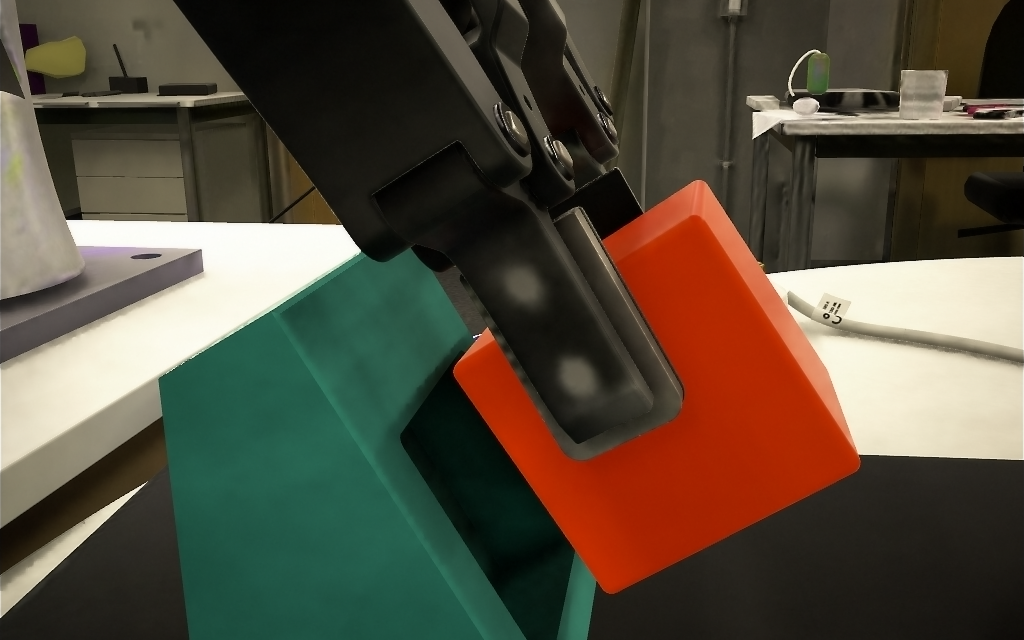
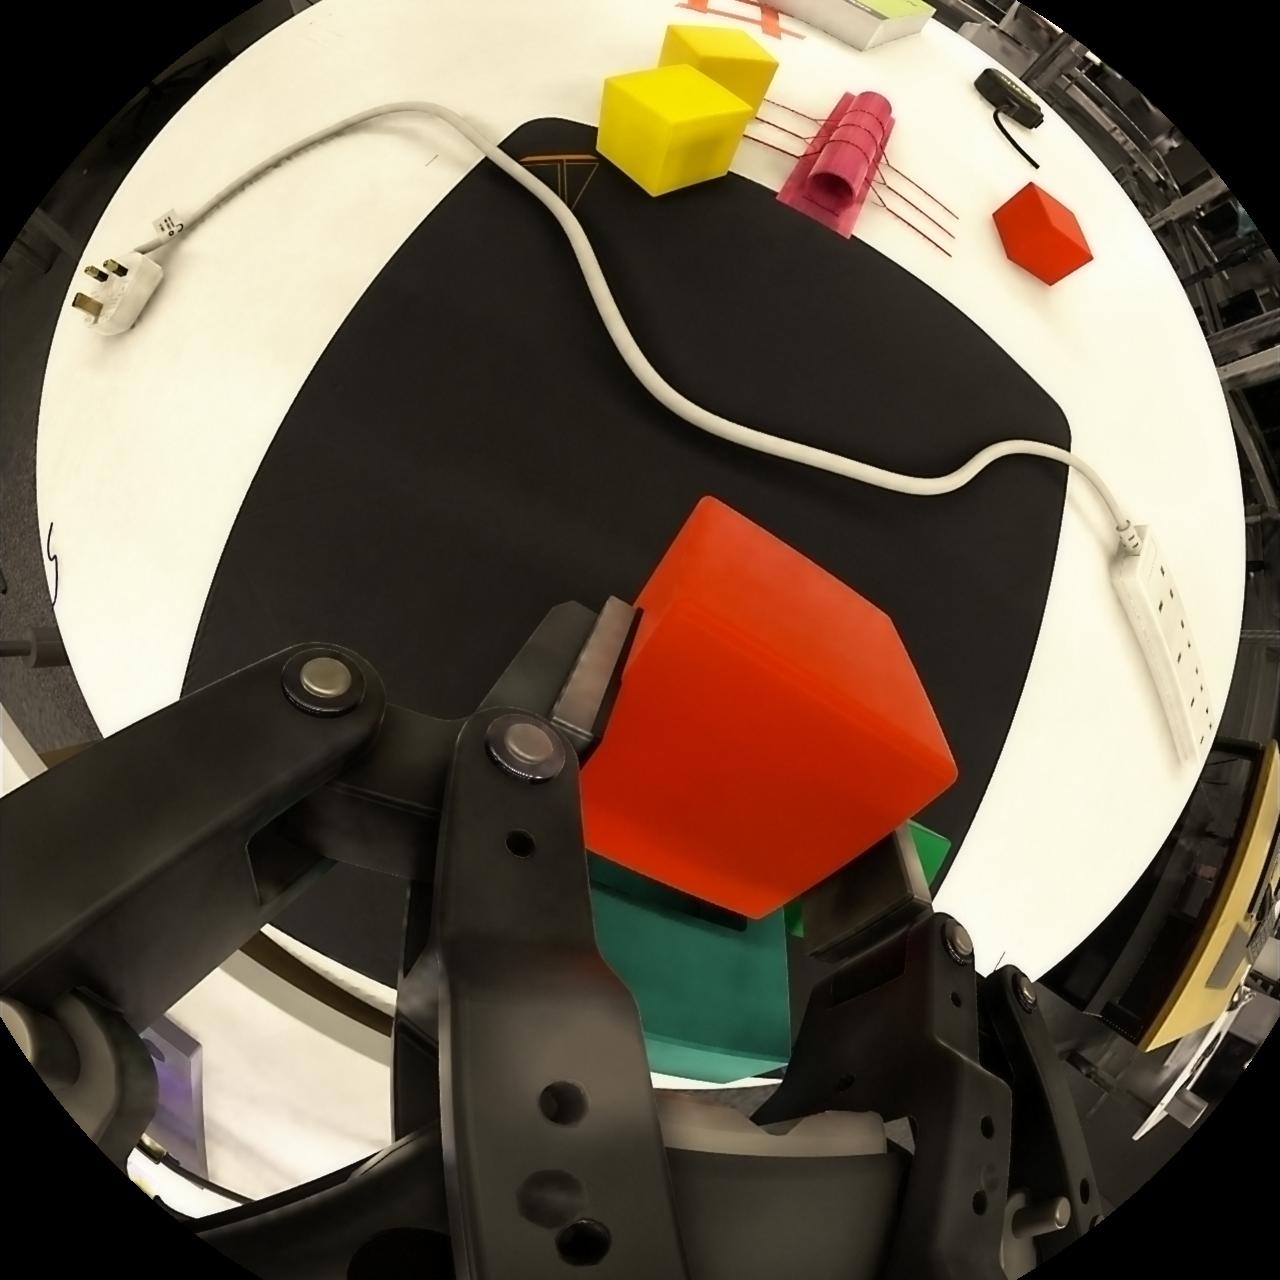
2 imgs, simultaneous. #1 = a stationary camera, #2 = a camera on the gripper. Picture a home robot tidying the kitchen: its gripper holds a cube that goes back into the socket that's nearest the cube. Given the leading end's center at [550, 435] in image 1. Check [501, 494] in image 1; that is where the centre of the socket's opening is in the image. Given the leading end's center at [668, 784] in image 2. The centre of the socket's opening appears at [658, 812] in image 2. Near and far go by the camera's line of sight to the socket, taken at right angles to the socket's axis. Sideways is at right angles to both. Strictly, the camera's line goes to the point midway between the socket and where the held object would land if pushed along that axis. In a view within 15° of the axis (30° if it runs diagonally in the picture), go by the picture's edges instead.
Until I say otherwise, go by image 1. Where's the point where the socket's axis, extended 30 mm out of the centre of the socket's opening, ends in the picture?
[634, 429]

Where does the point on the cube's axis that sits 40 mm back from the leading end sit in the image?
[726, 332]

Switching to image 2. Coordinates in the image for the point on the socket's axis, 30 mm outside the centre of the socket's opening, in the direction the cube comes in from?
[730, 729]

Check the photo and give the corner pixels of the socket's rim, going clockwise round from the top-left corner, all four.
[585, 704], [742, 780], [747, 934], [533, 853]

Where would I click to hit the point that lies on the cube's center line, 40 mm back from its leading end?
[787, 653]

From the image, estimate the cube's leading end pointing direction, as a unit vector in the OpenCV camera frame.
[-0.48, 0.71, 0.52]

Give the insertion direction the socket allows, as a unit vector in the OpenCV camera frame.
[-0.47, 0.75, 0.47]

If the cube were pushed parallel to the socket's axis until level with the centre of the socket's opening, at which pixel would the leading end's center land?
[638, 819]

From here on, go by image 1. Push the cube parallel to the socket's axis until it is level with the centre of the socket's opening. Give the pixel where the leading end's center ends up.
[493, 464]

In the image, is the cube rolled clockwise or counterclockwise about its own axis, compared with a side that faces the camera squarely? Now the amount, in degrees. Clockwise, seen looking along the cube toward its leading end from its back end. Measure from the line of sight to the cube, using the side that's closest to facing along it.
Counterclockwise, 14°

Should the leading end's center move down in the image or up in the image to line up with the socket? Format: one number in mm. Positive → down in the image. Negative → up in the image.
6.0

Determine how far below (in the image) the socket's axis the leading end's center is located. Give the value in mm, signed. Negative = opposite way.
-6.0

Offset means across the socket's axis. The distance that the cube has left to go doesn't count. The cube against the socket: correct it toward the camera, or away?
toward the camera

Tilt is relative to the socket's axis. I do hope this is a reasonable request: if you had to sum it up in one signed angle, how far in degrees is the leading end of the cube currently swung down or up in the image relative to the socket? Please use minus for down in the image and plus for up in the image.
-3°

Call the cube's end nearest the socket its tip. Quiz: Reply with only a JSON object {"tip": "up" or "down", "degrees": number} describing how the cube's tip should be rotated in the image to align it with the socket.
{"tip": "up", "degrees": 3}

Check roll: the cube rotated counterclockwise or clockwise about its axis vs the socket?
Clockwise

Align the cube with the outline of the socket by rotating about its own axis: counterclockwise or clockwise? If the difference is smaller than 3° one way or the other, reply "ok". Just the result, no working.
ok

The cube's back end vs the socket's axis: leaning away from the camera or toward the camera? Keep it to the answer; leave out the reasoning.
Toward

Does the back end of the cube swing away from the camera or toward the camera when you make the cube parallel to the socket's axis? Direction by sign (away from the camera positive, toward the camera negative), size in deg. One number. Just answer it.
2

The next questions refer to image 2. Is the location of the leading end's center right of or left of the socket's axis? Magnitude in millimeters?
Left, 2.5 mm

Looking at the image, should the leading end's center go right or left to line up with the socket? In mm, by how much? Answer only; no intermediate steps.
Right, 2.5 mm
